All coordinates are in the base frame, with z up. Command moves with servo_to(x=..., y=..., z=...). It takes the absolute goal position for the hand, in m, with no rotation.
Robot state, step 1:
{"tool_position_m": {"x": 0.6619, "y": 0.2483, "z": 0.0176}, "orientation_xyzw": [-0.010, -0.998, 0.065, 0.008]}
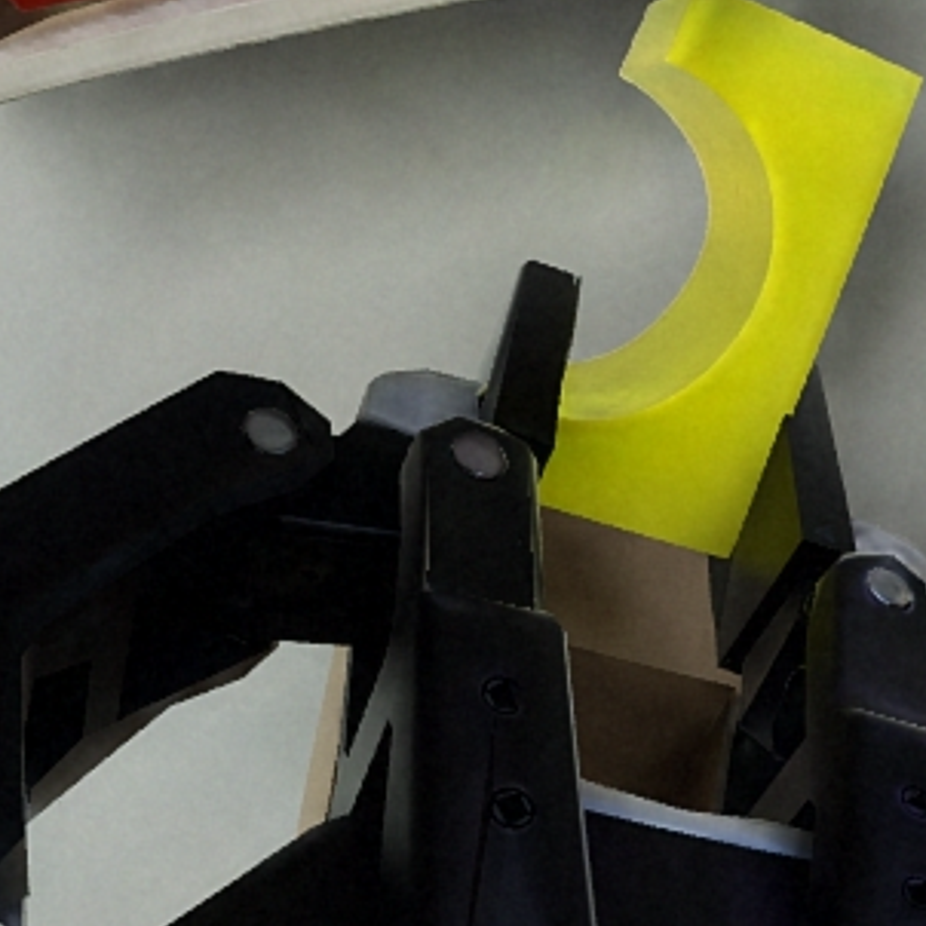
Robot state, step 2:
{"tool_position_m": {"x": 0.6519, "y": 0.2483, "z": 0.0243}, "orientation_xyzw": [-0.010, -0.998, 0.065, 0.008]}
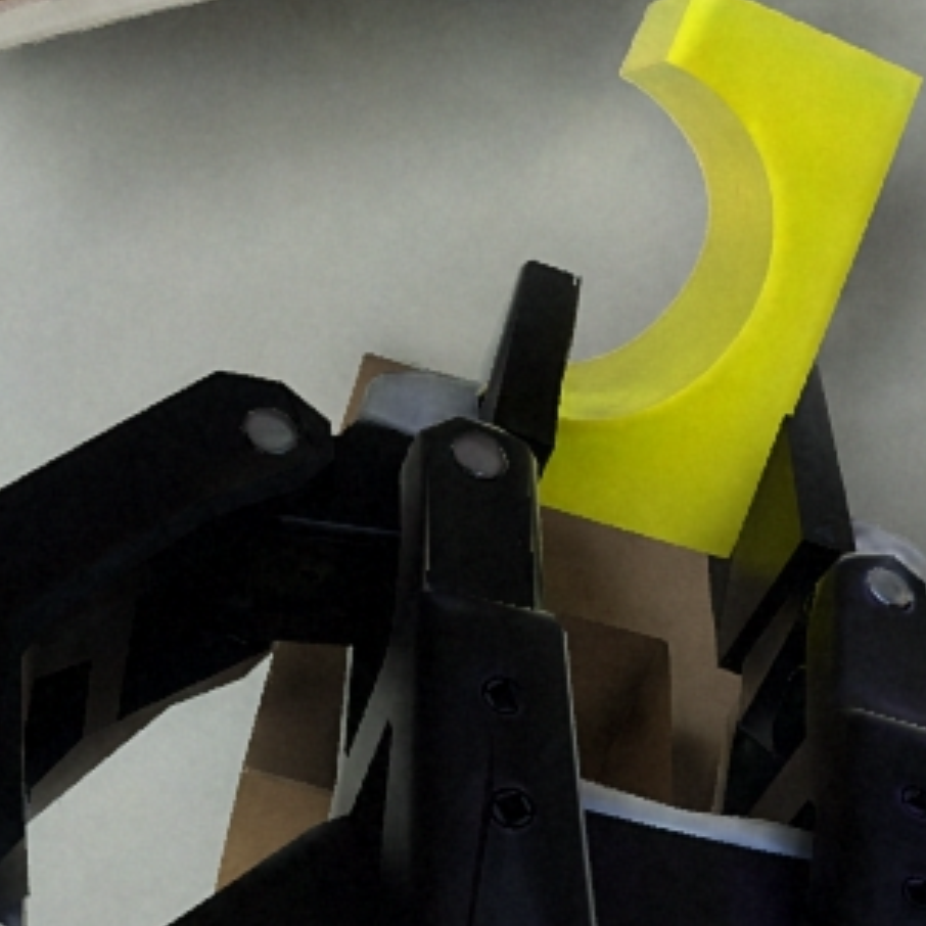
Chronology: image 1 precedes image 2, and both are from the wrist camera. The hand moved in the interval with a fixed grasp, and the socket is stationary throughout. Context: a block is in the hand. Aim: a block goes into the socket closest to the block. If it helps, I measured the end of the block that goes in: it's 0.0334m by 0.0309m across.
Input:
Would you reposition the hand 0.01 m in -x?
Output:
servo_to(x=0.6419, y=0.2483, z=0.0243)
